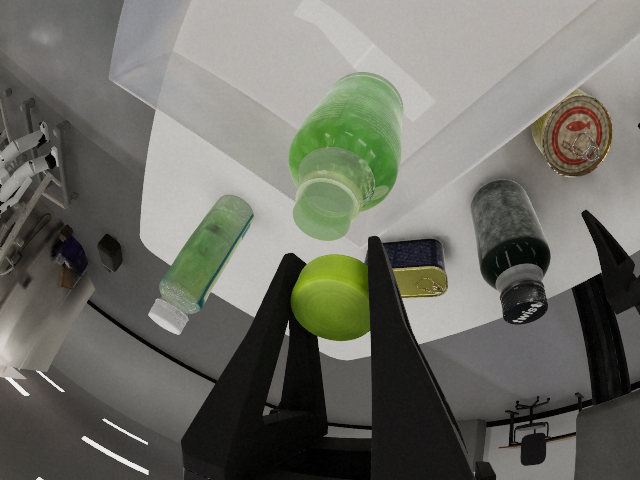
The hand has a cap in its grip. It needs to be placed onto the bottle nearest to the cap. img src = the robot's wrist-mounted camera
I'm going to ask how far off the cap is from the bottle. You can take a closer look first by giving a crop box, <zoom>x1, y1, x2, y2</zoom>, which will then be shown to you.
<zoom>250, 160, 460, 370</zoom>
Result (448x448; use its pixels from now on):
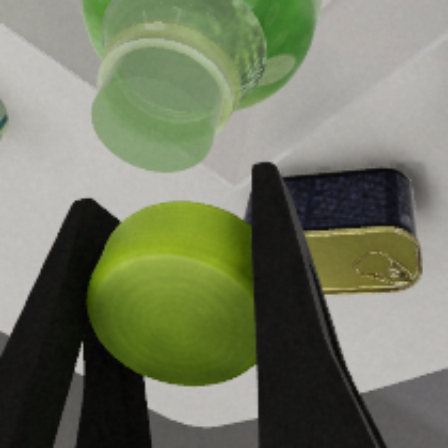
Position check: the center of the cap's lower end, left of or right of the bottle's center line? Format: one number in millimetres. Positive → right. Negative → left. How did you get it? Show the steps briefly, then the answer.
Leading end at (190, 278), bottle at (150, 128)
Gap along the axis ≈ 31.4 mm
Pushed straight on, it lands at (224, 149)
Its miss has a component of 76.6 px right
Scale that way ≈ 4.97 px/mm
Offset = 76.6 / 4.97 = 15.4 mm
Final answer: 15.4
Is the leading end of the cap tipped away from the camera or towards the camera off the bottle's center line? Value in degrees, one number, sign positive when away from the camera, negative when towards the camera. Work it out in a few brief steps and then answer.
If it were straight, the cap would be seen about 58° from end-on
It's seen about 39° from end-on
Its rear end leans 58 - 39 = 19° towards the camera, so its leading end points away from the camera
Final answer: 19
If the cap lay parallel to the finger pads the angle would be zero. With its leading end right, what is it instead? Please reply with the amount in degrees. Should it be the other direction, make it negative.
1
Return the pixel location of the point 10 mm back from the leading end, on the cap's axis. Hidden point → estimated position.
(178, 318)
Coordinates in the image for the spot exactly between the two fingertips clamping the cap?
(180, 193)
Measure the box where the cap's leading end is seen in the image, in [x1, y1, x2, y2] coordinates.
[103, 200, 280, 344]
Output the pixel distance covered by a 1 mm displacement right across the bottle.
4.9
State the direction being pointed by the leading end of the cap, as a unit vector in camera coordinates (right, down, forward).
[0.24, -0.46, 0.86]
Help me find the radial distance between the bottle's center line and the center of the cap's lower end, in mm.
15.4 mm
